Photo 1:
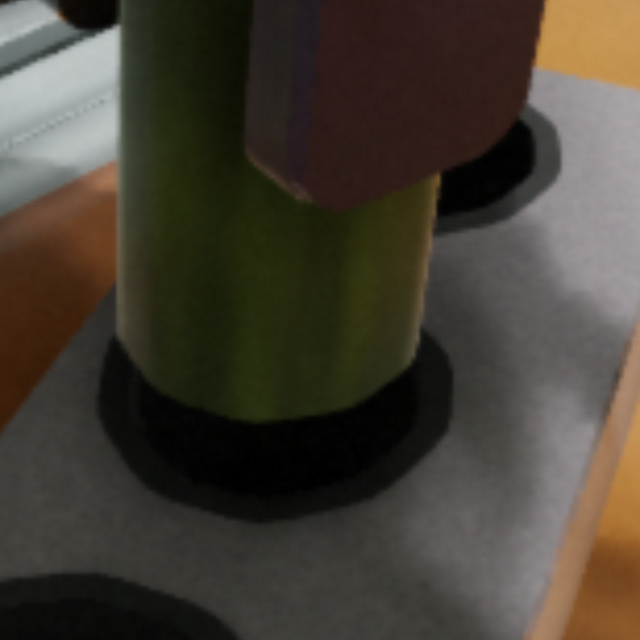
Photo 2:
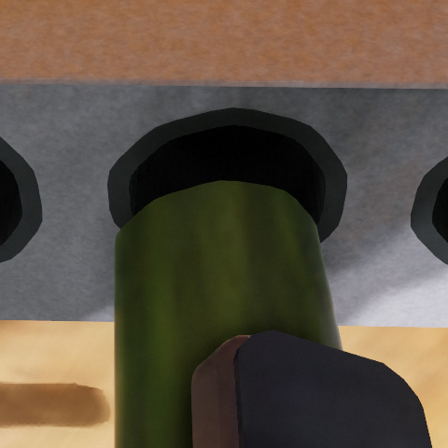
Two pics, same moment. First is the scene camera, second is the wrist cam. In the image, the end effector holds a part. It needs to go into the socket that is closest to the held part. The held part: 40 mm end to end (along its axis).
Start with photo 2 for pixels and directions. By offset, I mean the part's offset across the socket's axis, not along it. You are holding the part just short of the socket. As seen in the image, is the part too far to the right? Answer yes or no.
No

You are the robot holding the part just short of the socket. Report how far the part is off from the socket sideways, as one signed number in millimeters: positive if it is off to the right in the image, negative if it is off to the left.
-1.6 mm

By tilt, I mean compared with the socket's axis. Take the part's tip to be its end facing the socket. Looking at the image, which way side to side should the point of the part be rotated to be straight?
Right

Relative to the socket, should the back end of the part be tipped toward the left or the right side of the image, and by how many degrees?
Toward the left side, 4.6 degrees

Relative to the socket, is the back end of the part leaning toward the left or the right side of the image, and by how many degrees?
Toward the right side, 4.6 degrees
